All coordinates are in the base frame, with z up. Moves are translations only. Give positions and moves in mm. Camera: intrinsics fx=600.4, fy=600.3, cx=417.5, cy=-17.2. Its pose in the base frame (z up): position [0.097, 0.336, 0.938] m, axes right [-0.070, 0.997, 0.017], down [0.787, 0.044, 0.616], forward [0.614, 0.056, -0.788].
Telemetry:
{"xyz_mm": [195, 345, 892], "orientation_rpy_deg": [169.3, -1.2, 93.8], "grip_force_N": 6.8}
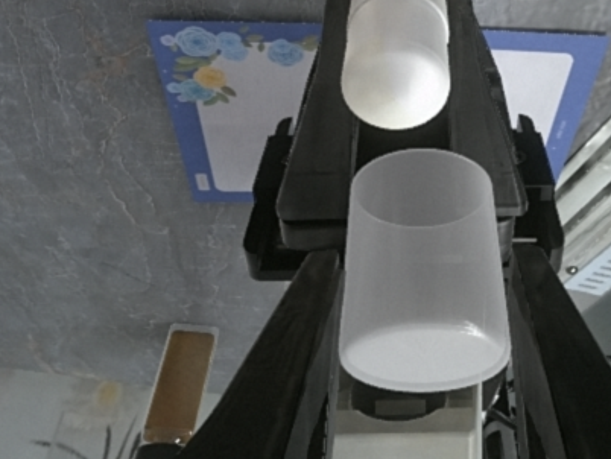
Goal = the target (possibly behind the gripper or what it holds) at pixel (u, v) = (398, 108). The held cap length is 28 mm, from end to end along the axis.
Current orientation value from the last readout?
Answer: [169.3, -1.2, 93.8]
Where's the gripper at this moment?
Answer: [195, 345, 892]
